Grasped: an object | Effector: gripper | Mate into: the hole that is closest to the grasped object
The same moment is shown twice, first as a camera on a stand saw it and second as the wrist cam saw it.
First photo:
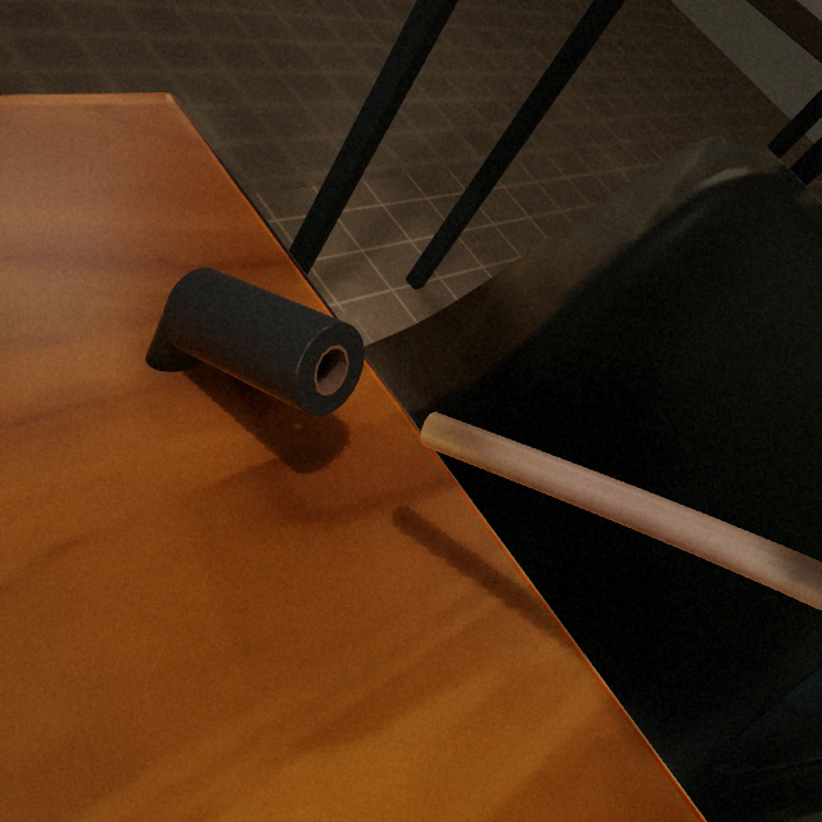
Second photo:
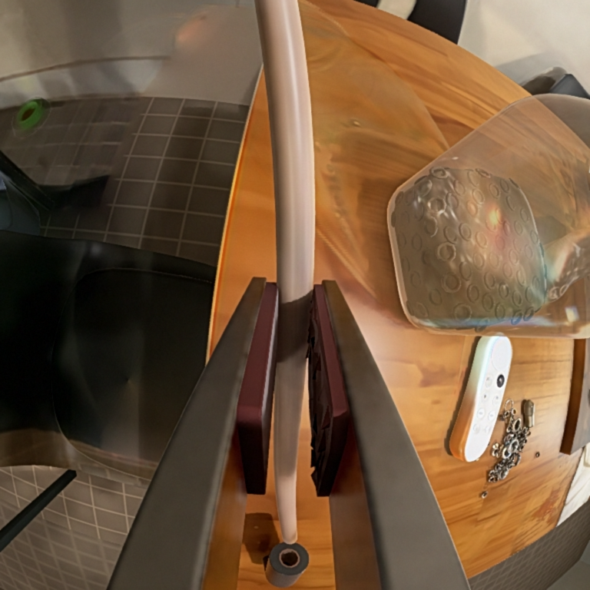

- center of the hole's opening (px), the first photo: [331, 370]
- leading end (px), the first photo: [427, 428]
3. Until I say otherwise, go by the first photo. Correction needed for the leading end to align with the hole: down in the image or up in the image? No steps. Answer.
up
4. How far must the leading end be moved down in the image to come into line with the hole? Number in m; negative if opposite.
-0.0031
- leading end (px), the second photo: [289, 537]
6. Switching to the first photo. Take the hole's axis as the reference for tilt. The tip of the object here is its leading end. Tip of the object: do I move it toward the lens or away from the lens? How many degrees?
Away from the lens, 7°
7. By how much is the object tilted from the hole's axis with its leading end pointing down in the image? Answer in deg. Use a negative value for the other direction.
5
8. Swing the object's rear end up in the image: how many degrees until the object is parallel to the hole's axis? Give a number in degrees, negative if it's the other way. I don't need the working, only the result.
-5
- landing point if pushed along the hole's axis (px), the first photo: [337, 386]
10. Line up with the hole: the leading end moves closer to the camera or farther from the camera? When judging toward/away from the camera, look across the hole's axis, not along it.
closer
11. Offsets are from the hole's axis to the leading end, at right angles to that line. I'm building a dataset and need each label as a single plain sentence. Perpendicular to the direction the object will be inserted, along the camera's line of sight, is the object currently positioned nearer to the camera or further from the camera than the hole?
It is positioned further from the camera.
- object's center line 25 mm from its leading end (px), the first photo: [519, 461]
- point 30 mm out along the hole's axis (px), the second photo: [295, 545]
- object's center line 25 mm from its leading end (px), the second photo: [288, 523]
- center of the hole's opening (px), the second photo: [289, 558]
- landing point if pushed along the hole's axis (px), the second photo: [284, 551]
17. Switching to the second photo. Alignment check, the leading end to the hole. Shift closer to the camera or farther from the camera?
closer
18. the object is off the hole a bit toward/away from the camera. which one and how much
away, 3.7 mm
